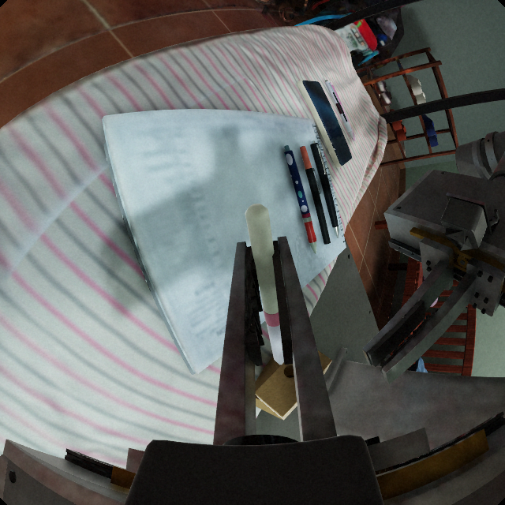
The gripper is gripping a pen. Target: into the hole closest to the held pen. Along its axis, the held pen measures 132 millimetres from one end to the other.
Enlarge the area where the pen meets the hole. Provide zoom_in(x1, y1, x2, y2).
zoom_in(230, 330, 330, 430)
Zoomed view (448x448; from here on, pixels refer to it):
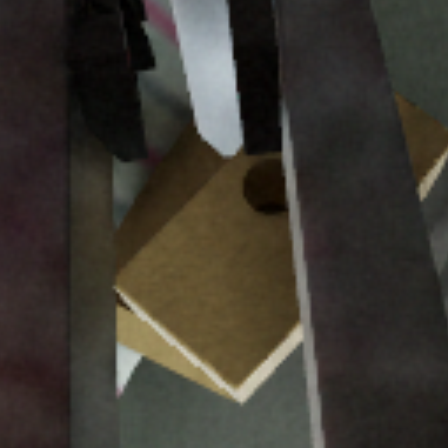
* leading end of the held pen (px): [228, 148]
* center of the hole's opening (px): [273, 186]
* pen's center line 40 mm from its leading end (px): [212, 39]
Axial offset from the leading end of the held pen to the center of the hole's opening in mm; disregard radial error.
Unclear from nearly end-on: about 15 to 37 mm. A look from the side would settle it.
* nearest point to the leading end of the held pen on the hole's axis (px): [274, 158]
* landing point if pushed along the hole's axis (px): [232, 177]
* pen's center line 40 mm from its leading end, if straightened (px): [219, 68]
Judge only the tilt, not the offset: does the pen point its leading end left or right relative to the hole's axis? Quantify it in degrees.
right, 1°
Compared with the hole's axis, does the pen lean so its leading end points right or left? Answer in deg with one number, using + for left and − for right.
-1
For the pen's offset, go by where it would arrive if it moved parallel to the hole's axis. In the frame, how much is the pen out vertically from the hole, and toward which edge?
2.4 mm, toward the top edge
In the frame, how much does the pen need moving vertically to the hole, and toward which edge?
2.4 mm, toward the bottom edge
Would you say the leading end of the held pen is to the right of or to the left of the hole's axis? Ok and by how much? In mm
left, 7.5 mm
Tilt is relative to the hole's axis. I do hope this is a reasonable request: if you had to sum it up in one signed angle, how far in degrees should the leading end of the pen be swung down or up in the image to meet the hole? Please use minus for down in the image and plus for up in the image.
+7°
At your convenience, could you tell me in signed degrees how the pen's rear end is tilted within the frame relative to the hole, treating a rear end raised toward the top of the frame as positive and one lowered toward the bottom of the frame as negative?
+7°
